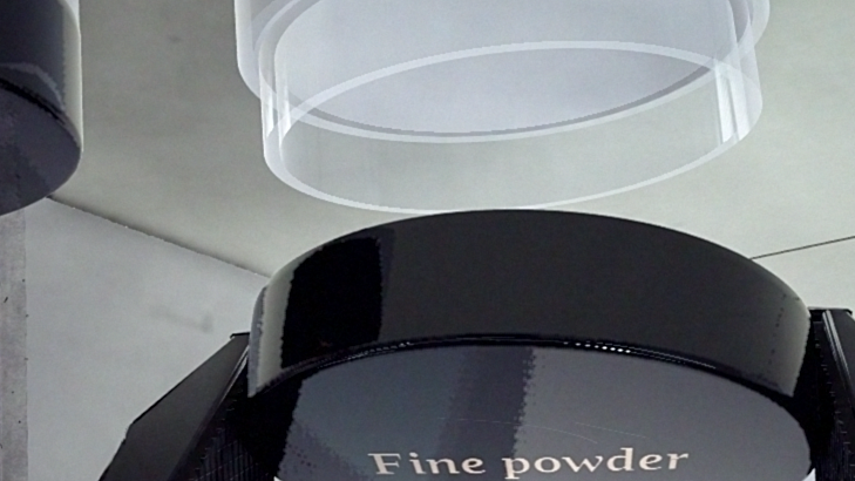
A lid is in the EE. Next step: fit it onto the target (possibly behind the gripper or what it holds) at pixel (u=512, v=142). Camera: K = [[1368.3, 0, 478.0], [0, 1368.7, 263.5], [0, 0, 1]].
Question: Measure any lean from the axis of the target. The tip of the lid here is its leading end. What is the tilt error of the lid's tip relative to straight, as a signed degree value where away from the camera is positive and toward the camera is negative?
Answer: +14°
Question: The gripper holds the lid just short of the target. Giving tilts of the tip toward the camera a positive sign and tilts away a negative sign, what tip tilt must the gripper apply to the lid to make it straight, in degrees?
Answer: +14°
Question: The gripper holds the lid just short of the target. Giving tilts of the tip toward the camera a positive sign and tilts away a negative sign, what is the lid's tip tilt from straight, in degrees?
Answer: -14°
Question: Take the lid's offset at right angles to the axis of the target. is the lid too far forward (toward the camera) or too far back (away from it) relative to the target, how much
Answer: too far back, 1.0 mm
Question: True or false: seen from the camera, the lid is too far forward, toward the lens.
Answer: False
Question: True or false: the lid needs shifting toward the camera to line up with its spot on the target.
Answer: True
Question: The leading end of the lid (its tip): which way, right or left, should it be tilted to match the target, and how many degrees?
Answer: Left, 7°
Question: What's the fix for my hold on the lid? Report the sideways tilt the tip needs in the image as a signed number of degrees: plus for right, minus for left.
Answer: -7°
